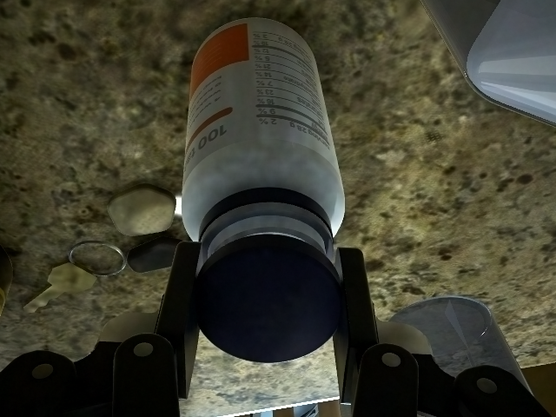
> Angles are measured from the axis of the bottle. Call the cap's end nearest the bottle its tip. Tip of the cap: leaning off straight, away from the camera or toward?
Away
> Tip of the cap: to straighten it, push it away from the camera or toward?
Toward
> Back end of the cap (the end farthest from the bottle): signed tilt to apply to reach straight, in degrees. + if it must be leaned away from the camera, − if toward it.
13°
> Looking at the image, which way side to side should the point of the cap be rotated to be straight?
Left
